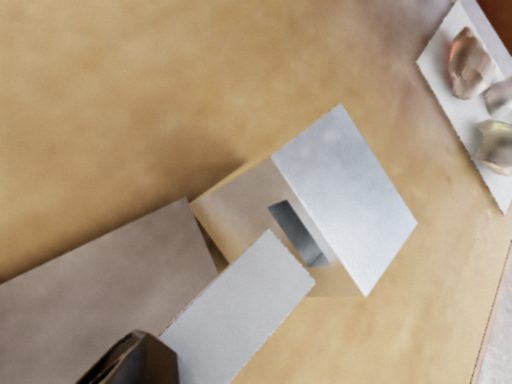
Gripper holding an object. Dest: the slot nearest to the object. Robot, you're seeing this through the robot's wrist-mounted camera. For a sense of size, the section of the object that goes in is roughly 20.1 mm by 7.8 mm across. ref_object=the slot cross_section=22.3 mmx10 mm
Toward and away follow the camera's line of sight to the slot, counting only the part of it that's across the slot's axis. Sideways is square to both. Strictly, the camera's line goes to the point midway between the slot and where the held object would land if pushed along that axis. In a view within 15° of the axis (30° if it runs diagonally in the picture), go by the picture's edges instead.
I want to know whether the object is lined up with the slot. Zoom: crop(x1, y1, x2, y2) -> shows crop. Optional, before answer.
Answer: crop(110, 114, 380, 384)
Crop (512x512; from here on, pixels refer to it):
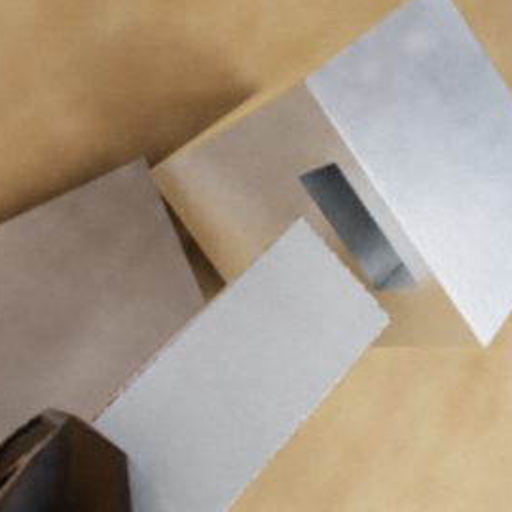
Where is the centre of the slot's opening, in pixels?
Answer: [356, 229]
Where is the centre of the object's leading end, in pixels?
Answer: [338, 269]
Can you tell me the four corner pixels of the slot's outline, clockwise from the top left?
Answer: [297, 176], [334, 162], [419, 286], [376, 291]
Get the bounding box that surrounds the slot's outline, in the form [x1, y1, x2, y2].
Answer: [297, 162, 419, 291]
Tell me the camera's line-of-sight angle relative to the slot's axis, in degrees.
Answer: 55.5
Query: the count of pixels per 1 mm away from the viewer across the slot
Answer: 3.8
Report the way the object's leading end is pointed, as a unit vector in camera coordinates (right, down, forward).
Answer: [0.68, -0.59, 0.43]
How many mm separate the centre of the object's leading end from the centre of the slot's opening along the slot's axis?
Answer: 5 mm
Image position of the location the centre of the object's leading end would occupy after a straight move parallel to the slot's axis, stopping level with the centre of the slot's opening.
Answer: [356, 250]
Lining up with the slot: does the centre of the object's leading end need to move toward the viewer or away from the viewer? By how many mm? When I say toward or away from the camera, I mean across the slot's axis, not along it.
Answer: 4 mm toward
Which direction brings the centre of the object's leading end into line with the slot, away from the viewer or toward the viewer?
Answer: toward
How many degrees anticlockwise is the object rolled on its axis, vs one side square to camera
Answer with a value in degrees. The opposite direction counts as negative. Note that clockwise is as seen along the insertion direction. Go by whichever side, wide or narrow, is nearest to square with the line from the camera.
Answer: -7.3
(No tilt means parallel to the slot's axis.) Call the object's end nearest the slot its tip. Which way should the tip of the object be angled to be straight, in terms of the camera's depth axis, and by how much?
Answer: Away from the camera, 9.2°
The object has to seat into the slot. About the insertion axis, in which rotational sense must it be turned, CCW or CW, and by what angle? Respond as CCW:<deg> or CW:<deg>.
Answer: CW:12.9
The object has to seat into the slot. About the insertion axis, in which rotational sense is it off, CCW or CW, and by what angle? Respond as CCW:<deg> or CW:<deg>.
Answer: CCW:12.9
